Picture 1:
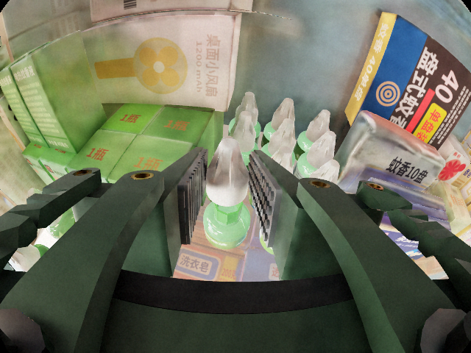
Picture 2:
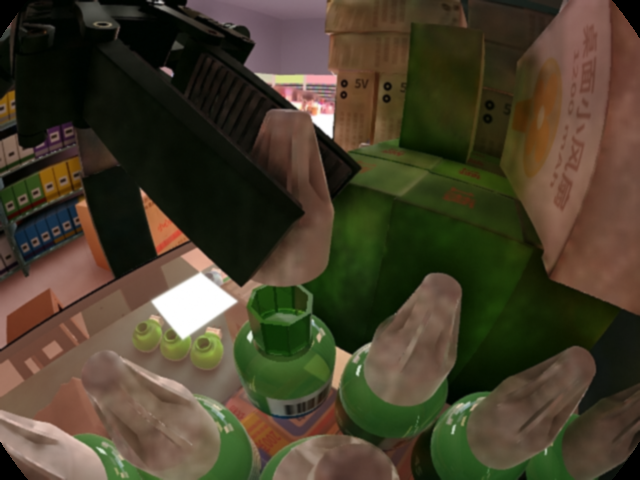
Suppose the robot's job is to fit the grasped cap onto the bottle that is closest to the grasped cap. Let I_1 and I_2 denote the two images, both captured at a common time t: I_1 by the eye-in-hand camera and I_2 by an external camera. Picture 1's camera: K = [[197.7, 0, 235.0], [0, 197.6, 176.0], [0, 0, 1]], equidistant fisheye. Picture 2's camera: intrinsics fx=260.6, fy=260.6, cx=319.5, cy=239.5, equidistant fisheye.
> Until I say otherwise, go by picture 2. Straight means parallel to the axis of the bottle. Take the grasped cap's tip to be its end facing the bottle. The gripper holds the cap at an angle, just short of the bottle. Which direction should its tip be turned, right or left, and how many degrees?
Right, 3 degrees
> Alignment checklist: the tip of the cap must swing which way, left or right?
right
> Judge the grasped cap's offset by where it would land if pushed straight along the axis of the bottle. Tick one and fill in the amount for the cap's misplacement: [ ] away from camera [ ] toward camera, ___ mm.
Away from camera, 2 mm
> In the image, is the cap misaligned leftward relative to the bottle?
No
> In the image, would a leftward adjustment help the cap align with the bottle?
Yes
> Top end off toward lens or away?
toward
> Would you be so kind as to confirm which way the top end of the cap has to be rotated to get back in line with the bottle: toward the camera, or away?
Away
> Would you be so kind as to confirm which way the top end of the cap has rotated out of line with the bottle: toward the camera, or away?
Toward
